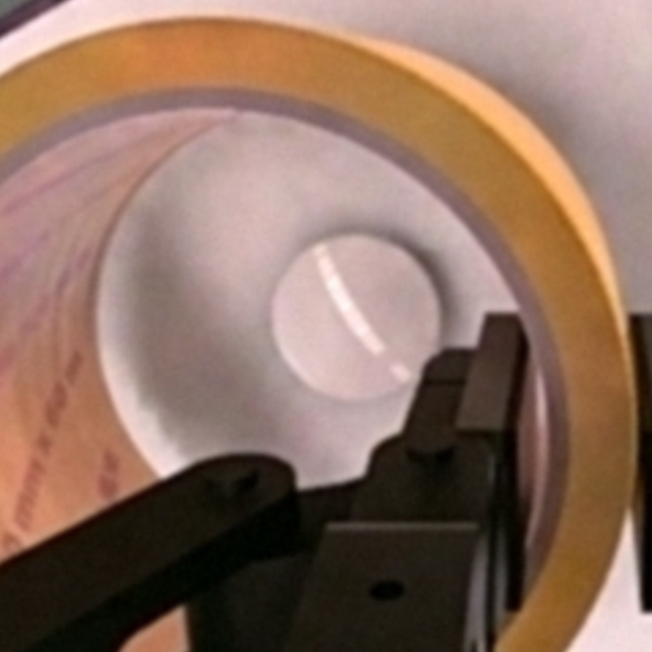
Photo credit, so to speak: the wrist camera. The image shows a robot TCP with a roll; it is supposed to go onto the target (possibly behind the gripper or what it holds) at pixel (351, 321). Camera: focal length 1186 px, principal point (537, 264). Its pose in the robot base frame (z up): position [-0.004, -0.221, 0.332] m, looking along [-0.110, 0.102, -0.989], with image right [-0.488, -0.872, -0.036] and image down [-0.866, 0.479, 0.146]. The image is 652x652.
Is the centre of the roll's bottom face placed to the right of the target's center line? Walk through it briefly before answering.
Leading end at (325, 333), target at (351, 321)
Gap along the axis ≈ 9.8 mm
Pushed straight on, it lands at (338, 321)
Its miss has a component of 13.1 px to the left
Scale that way ≈ 5.86 px/mm
Offset = 13.1 / 5.86 = 2.2 mm
So: no
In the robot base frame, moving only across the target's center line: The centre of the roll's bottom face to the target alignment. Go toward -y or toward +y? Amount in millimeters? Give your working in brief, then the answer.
Move to the right ≈ 2.2 mm, along [-0.49, -0.87, 0.00]
Move toward the bottom of the picture ≈ 0.0 mm, along [-0.87, 0.49, 0.00]
y: 2.2 × -0.87 + 0.0 × 0.49 = -1.9 mm
So: 1.9 mm -y
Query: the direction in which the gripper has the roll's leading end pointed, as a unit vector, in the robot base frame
[0.01, 0.00, -1.00]
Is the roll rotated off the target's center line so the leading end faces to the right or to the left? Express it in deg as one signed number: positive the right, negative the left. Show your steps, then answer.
Leading end at (325, 333)
50 mm back along its center line: (237, 422)
If it were straight, that would be at (237, 418)
The difference has a component of 0.1 px to the right
At about 8.27 px/mm, that's 0.1 / 8.27 = 0.0 mm
Its rear end leans asin(0.0 / 50) = 0° that way
So: 0
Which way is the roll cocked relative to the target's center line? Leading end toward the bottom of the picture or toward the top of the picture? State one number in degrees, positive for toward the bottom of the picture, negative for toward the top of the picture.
-1
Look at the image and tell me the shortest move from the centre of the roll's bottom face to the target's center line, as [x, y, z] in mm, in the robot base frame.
[-1.1, -2.0, 0.0]
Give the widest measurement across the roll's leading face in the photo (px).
591
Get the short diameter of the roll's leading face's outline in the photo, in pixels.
566
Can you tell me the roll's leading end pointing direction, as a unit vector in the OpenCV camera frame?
[0.04, -0.16, 0.99]
